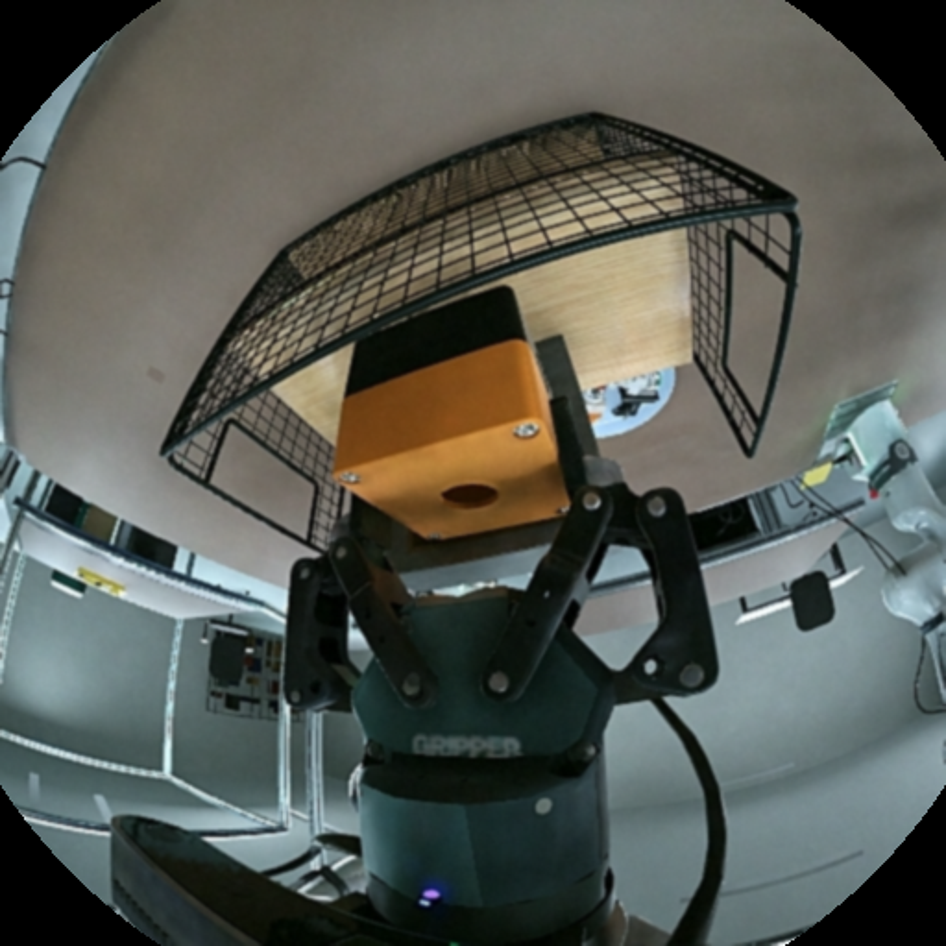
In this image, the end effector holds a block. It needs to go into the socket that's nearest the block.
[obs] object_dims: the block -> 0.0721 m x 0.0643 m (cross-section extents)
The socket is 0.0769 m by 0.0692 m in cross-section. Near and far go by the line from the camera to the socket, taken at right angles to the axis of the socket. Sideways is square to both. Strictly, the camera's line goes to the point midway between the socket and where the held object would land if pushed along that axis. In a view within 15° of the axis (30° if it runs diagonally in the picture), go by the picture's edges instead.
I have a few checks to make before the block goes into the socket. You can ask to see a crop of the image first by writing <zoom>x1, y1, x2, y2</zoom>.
<zoom>350, 260, 720, 630</zoom>
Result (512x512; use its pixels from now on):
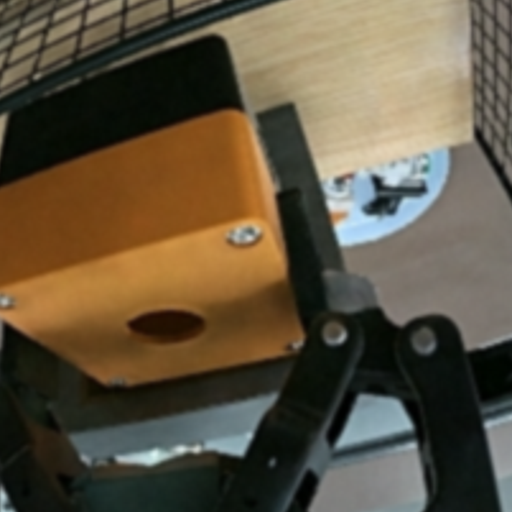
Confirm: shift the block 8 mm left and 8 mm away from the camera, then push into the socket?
No. Tilt the block's rear end 5 degrees away from the camera, pivoting on its leading end. Then make that move, and push it straight in.
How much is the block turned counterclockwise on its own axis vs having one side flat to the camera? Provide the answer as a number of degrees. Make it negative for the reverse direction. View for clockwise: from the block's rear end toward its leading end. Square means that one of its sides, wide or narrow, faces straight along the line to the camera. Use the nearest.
-26
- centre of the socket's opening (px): (178, 292)
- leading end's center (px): (200, 286)
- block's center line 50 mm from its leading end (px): (143, 207)
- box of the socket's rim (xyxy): [86, 193, 295, 398]
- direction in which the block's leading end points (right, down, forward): [0.36, 0.43, 0.83]
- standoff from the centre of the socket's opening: 5 mm
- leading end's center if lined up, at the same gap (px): (173, 285)
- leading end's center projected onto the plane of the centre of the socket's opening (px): (205, 293)
